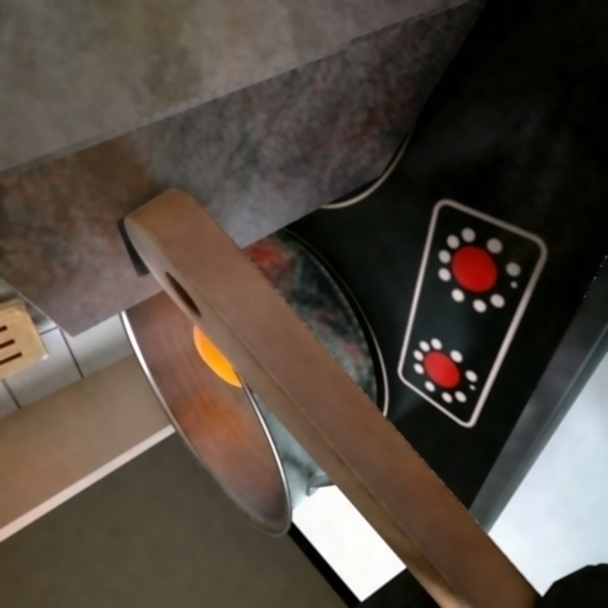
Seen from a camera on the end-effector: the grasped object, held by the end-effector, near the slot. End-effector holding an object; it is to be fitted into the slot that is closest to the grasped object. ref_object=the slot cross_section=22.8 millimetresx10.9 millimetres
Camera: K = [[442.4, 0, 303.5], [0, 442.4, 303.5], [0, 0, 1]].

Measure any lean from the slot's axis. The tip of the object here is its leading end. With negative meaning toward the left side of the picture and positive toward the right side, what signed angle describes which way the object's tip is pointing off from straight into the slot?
-8°
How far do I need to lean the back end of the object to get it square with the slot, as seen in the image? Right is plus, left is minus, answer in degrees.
-8°
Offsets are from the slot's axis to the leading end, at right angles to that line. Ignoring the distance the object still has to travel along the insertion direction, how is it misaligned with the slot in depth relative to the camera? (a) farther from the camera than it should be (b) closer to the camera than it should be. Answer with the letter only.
b
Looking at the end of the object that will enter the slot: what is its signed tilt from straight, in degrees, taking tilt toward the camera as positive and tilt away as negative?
3°
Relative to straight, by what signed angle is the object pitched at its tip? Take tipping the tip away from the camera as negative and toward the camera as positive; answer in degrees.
+3°
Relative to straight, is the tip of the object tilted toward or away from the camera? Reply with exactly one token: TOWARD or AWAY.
TOWARD
